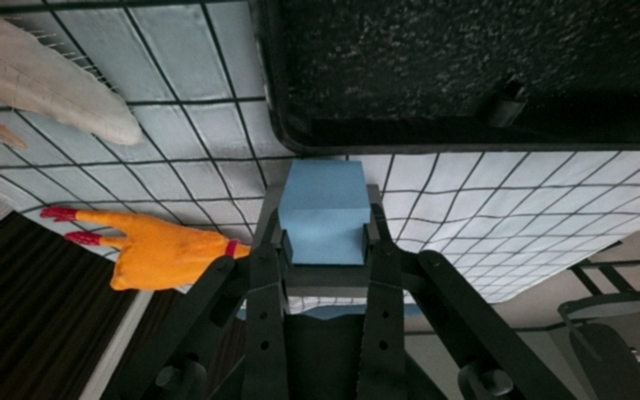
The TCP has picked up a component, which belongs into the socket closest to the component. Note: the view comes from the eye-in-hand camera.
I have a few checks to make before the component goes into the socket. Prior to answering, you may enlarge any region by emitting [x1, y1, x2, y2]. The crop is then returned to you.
[210, 140, 390, 320]
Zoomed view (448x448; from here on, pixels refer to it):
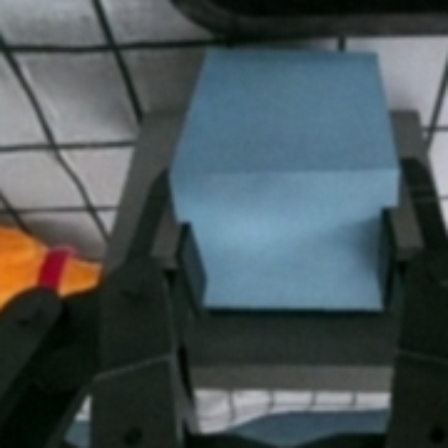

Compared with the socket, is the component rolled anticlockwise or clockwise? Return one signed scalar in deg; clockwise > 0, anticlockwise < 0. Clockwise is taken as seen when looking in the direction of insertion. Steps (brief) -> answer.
Across its leading end, its midline runs from x=207, y=231 to x=380, y=232
Matched to the socket, that would run from x=207, y=233 to x=380, y=231
So it's rolled about 1° clockwise
Answer: 1

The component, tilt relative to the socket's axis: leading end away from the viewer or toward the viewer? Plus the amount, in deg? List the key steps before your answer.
Leading end at x=293, y=232
30 mm back along its center line: x=289, y=155
If it were straight, that would be at x=293, y=167
The difference has a component of 12.6 px away from the viewer
At about 3.01 px/mm, that's 12.6 / 3.01 = 4.2 mm
Its rear end leans asin(4.2 / 30) = 8° that way, so its leading end points toward the viewer
Answer: 8° toward

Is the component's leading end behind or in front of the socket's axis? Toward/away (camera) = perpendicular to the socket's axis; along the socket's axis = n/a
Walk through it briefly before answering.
Leading end at x=293, y=232, socket at x=293, y=235
Gap along the axis ≈ 6.0 mm
Pushed straight in, it lands at x=292, y=242
Its miss has a component of 7.7 px toward the viewer
Scale that way ≈ 2.83 px/mm
Offset = 7.7 / 2.83 = 2.7 mm
Answer: In front

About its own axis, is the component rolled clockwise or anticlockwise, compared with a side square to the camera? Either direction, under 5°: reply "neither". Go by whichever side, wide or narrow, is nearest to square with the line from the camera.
neither
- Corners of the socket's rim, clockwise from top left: x=218, y=168, x=369, y=169, x=388, y=319, x=199, y=316
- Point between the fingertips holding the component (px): x=289, y=181
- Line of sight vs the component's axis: 40°
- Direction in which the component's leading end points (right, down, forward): [0.06, 0.76, 0.65]
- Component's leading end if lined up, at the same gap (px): x=293, y=224
